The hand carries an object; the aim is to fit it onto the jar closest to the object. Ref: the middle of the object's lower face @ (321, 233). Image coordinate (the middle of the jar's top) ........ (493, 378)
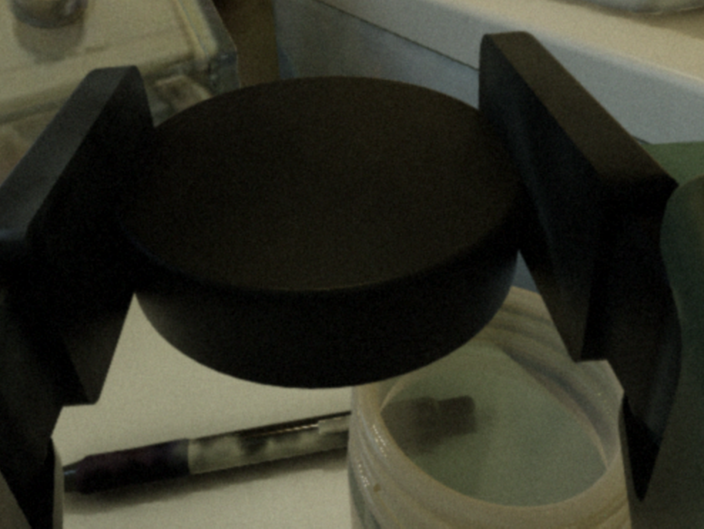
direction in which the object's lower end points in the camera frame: [0.06, 0.88, 0.47]
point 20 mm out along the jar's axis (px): (502, 280)
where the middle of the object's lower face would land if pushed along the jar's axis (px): (334, 368)
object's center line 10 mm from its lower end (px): (317, 172)
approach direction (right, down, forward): [0.07, 0.88, 0.47]

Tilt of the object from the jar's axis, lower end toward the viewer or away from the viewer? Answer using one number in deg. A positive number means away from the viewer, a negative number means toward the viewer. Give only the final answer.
0

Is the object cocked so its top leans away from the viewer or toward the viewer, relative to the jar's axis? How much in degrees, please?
0°
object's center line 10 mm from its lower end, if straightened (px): (316, 173)
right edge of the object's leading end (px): (514, 240)
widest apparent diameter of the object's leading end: 384 px
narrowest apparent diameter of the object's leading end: 247 px

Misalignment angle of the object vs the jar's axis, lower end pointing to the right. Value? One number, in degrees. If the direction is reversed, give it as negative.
-1
